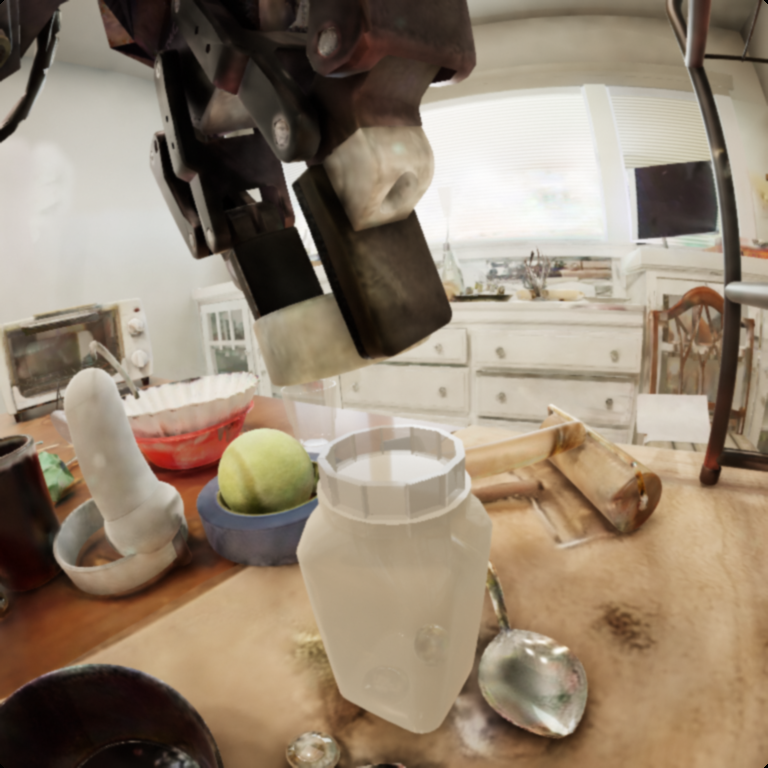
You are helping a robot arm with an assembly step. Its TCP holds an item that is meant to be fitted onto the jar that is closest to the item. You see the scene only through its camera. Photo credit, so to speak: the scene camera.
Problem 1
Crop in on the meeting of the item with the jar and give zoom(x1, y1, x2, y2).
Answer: zoom(220, 220, 550, 550)
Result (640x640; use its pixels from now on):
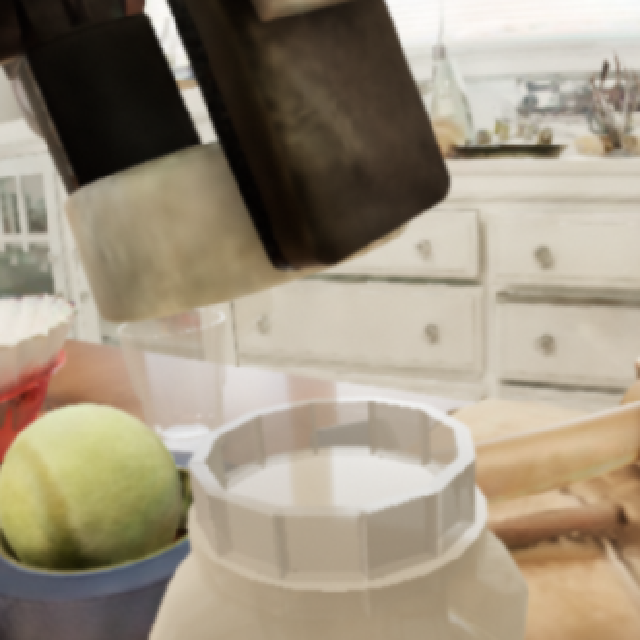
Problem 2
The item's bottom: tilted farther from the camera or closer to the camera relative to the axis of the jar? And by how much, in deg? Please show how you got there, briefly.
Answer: If it were straight, the item would be seen about 80° from end-on
It's seen about 84° from end-on
Its top leans 84 - 80 = 4° farther from the camera, so its bottom points closer to the camera
=> Closer, 4°
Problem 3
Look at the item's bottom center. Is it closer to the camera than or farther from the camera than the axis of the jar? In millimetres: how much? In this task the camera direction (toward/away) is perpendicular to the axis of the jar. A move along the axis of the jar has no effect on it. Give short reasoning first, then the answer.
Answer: Bottom at (254, 271), jar at (331, 445)
Gap along the axis ≈ 20.8 mm
Pushed straight on, it lands at (269, 424)
Its miss has a component of 26.5 px farther from the camera
Scale that way ≈ 3.04 px/mm
Offset = 26.5 / 3.04 = 8.7 mm
=> Farther, 8.7 mm
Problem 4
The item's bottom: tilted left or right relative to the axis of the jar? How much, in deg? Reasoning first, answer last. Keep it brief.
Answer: Bottom at (254, 271)
10 mm back along its center line: (231, 195)
If it were straight, that would be at (247, 192)
The difference has a component of 16.6 px left
At about 8.01 px/mm, that's 16.6 / 8.01 = 2.1 mm
Its top leans asin(2.1 / 10) = 12° that way, so its bottom points right
=> Right, 12°
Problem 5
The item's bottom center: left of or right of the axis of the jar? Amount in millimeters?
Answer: Left, 7.7 mm
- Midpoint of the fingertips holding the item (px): (259, 256)
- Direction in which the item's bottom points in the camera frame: [0.28, 0.94, 0.20]
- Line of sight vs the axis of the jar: 66°
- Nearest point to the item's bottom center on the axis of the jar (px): (319, 279)
